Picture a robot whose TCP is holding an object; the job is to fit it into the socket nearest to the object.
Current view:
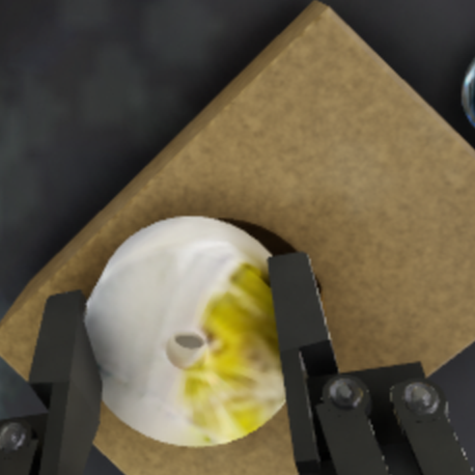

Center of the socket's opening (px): (223, 312)
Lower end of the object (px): (195, 307)
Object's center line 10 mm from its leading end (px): (191, 330)
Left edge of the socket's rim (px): (126, 295)
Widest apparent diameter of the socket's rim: 202 px
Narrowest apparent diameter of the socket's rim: 179 px
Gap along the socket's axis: 1.1 mm
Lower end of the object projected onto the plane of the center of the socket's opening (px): (195, 304)
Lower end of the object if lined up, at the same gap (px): (223, 314)

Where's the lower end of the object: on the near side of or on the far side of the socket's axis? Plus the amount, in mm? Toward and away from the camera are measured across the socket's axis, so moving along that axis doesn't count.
Near side, 0.5 mm

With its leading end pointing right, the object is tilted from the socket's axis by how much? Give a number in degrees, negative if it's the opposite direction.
0
